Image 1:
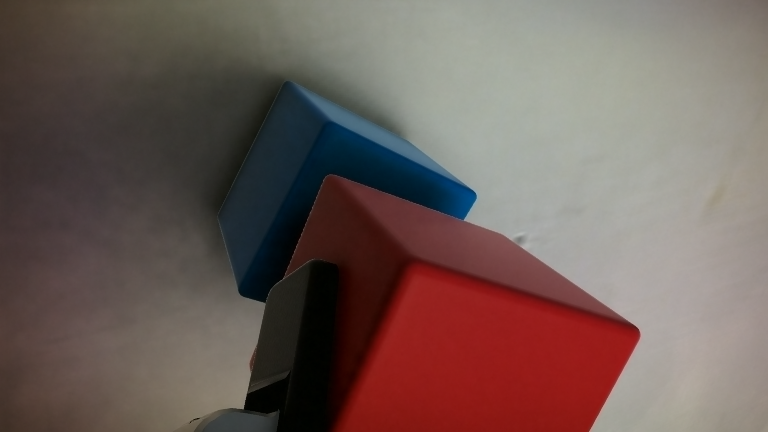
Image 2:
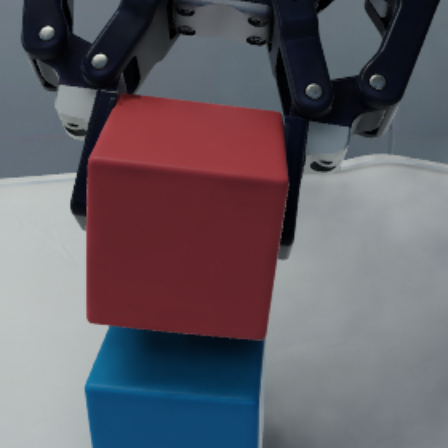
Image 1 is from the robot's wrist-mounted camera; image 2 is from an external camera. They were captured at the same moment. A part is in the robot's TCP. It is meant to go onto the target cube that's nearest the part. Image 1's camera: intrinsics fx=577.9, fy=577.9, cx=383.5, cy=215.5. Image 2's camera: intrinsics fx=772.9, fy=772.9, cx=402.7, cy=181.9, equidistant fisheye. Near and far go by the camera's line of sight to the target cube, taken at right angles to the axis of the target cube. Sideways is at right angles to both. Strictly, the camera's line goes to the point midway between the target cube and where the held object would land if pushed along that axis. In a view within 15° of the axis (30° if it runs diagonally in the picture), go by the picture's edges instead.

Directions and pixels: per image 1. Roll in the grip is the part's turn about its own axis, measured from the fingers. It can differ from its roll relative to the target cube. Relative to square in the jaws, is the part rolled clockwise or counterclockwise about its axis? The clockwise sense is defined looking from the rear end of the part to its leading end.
counterclockwise
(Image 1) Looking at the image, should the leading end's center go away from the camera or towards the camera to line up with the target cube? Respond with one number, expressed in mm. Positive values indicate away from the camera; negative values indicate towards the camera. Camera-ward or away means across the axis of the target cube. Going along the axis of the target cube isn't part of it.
-3
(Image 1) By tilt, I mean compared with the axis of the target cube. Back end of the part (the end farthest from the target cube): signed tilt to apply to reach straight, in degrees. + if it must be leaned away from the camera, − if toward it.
6°
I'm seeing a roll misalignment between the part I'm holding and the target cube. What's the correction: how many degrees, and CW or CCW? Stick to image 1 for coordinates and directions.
5° CW
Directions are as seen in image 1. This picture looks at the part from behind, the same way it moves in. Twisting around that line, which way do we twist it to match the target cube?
Clockwise.
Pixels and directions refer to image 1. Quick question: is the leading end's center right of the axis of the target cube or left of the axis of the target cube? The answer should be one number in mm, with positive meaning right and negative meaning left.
-4
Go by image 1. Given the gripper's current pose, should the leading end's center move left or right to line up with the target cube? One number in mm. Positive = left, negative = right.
-4
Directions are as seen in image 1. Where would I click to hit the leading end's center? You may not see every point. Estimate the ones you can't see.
(380, 296)
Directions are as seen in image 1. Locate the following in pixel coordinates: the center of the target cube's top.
(365, 244)
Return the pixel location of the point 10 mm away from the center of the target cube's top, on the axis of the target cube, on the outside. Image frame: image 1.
(378, 262)
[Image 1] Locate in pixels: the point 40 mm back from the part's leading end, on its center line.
(451, 395)
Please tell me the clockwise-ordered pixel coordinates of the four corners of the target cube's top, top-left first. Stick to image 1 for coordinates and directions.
(330, 121), (481, 196), (392, 342), (236, 297)
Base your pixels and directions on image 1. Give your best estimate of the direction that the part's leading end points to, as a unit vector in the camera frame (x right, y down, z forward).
[-0.33, -0.32, 0.89]
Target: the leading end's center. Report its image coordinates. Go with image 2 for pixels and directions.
(181, 286)
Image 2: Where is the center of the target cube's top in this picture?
(181, 344)
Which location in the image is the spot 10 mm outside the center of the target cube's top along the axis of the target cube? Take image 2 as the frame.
(181, 316)
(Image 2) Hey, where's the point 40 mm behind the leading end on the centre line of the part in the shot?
(191, 163)
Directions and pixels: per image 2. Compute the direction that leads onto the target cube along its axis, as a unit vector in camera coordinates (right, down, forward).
[-0.12, 0.93, 0.34]
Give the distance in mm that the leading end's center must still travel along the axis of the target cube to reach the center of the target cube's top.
17 mm
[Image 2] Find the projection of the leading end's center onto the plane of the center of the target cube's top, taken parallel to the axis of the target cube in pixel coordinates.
(182, 335)
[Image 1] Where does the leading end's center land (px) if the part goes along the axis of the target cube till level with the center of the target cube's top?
(357, 262)
